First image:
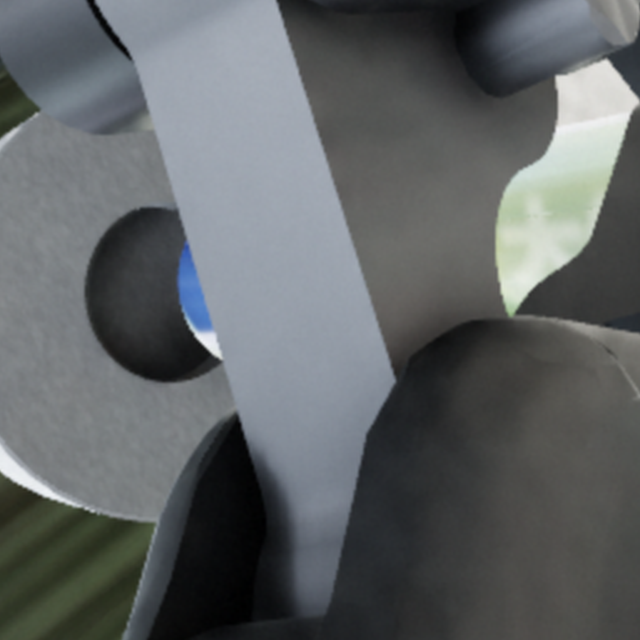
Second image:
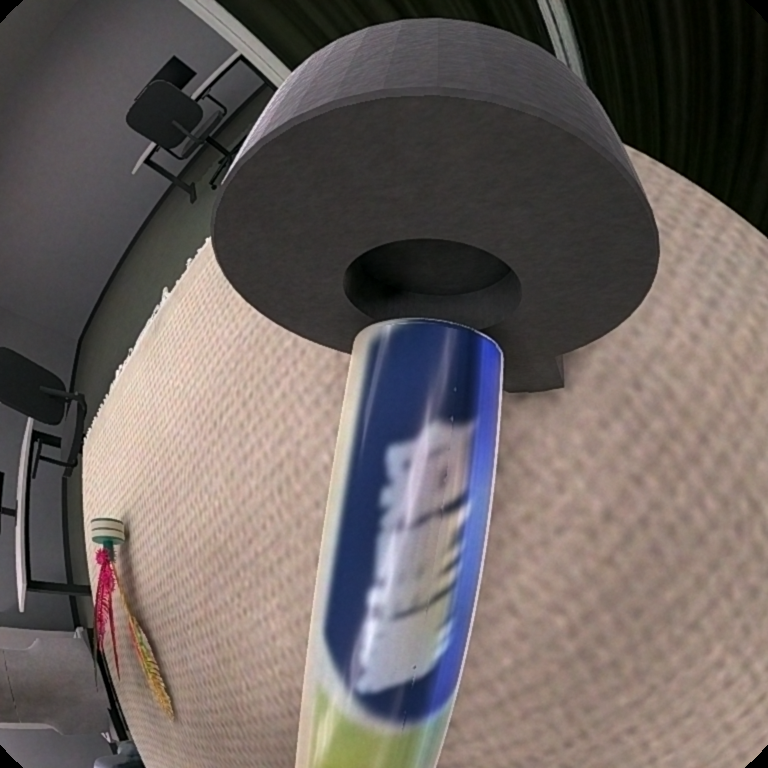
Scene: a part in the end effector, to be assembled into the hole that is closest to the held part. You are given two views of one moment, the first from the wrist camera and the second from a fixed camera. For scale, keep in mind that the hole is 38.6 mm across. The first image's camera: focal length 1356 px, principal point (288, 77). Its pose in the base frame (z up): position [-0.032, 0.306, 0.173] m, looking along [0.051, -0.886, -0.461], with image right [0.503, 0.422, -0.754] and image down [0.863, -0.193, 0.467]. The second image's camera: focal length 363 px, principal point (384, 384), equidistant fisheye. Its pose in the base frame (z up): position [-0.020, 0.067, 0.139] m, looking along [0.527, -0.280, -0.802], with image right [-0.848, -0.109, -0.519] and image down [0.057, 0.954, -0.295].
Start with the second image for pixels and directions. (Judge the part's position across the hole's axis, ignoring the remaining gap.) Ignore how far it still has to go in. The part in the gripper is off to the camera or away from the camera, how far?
Away from the camera, 18.0 mm.

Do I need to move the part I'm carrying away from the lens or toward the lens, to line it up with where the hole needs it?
I need to move it toward the lens.

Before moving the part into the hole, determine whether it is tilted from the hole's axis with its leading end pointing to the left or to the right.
Right

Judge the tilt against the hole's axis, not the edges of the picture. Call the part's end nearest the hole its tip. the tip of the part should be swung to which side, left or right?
left

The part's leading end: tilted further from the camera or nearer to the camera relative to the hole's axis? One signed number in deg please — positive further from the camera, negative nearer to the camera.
-1

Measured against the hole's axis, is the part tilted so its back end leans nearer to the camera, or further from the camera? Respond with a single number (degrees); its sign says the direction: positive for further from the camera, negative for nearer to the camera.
1
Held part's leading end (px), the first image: (256, 280)
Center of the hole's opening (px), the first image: (171, 290)
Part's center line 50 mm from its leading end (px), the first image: (368, 272)
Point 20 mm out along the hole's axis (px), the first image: (205, 285)
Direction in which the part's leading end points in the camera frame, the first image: [-0.44, 0.16, 0.88]
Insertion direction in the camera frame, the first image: [-0.42, 0.19, 0.89]
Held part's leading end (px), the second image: (428, 348)
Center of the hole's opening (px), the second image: (432, 295)
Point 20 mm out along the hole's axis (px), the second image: (425, 384)
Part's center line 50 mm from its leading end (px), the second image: (403, 550)
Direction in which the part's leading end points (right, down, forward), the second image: [0.14, -0.95, 0.26]
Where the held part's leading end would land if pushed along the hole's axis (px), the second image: (430, 331)
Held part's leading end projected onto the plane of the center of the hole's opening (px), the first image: (247, 281)
